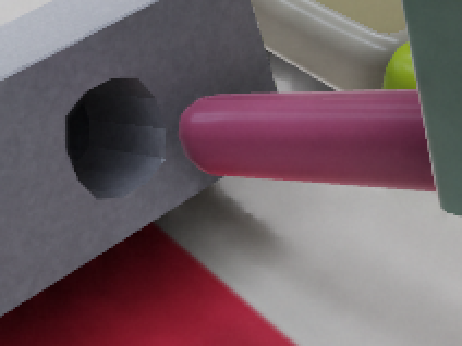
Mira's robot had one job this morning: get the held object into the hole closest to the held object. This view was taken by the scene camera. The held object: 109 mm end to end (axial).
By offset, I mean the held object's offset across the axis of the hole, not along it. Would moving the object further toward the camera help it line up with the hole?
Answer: Yes

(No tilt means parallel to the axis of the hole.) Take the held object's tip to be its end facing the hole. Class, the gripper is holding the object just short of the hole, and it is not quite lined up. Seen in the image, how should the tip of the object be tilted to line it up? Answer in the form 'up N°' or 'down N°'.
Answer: up 4°

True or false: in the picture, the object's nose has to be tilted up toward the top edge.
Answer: True

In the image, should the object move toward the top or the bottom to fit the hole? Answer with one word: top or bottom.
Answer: bottom

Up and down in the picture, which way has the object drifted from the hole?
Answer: Up

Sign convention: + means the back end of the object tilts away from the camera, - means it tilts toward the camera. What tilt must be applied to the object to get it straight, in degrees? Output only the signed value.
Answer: -4
